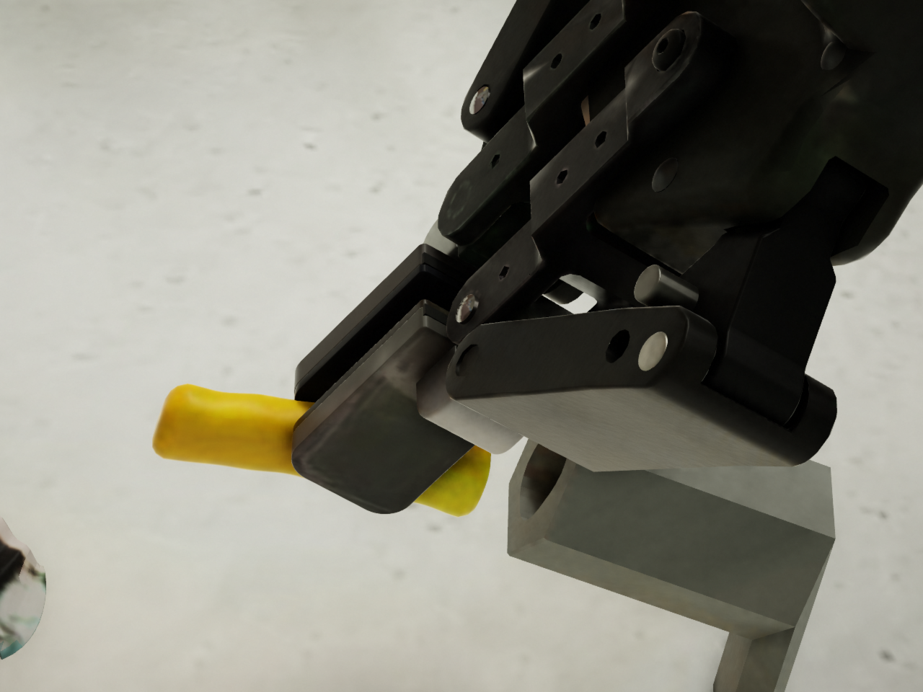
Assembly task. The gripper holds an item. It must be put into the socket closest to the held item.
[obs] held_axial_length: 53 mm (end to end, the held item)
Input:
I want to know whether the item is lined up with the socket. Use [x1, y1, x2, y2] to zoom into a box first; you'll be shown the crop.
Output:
[100, 142, 650, 692]
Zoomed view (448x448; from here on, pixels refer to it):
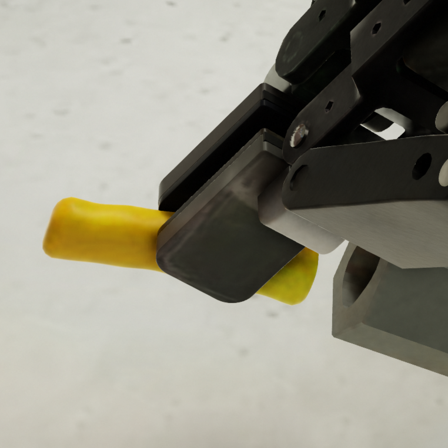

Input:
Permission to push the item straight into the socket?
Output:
No. Tilt the item's rear end 8° toward the top of the picture and 5° nearer to the camera, pivoting on its leading end. Shift the item 5.1 mm toward the top of the picture and 1.7 mm further from the camera. Then slide it straight in.

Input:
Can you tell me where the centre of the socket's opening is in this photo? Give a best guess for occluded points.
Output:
(362, 264)

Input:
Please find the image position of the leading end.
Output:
(314, 274)

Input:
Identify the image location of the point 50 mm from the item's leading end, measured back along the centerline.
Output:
(63, 226)

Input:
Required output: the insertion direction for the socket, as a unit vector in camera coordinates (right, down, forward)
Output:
[0.90, 0.33, 0.28]

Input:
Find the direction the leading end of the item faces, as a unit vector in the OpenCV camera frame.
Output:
[0.96, 0.19, 0.20]

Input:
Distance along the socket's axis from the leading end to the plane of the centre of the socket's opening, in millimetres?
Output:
9.2 mm

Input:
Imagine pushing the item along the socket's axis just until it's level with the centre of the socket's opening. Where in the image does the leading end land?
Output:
(356, 289)
